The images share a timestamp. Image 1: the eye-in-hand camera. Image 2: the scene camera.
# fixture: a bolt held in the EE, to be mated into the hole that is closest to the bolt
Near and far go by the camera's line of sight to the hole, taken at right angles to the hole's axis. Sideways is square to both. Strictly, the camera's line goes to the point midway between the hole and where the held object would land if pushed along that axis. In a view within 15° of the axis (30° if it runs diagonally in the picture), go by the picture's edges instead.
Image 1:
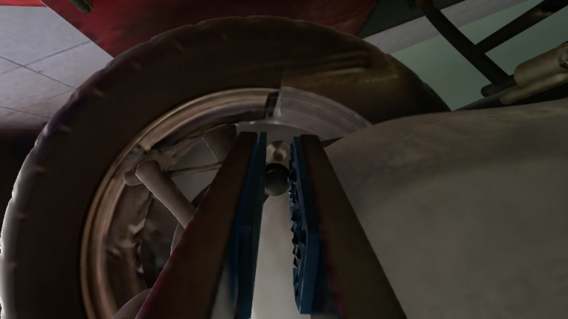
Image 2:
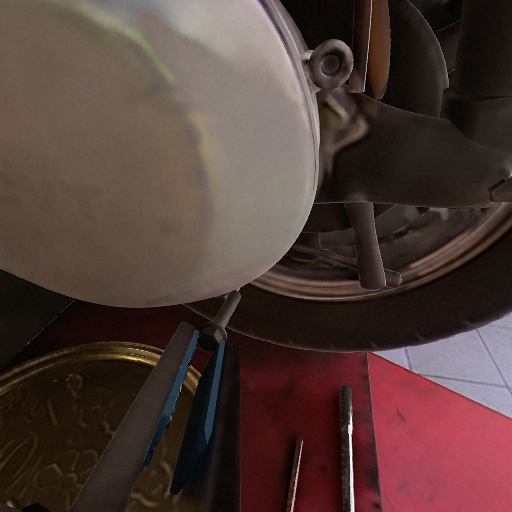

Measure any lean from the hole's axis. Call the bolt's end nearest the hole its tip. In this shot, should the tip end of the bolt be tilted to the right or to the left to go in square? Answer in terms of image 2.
It should be tilted to the left.

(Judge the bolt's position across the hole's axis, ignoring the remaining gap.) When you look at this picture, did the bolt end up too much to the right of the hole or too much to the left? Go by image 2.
right

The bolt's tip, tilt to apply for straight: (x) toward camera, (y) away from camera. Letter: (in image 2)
x

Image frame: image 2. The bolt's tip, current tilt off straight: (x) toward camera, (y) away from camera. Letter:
y

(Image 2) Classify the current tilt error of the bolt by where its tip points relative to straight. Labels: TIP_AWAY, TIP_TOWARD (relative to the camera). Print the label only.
TIP_AWAY

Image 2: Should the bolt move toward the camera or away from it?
away

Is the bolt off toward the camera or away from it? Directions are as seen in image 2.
toward

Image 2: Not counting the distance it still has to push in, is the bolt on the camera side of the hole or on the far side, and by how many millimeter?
On the camera side, 6.2 mm.
